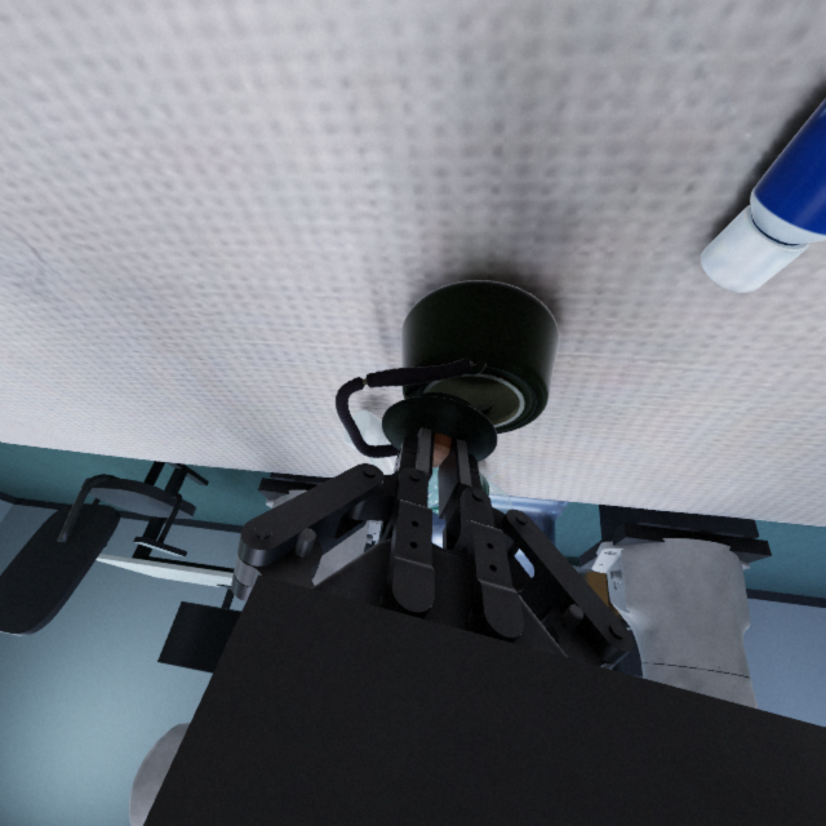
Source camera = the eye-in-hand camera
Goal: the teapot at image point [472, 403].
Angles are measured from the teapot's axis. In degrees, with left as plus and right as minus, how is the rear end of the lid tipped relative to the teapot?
+3°
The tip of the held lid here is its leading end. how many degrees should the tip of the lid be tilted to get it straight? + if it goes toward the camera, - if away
+5°
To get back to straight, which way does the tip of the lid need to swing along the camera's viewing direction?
Toward the camera
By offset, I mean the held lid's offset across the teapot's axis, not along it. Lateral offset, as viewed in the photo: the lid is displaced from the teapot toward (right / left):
Left
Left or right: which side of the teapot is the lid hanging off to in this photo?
left
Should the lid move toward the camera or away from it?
away
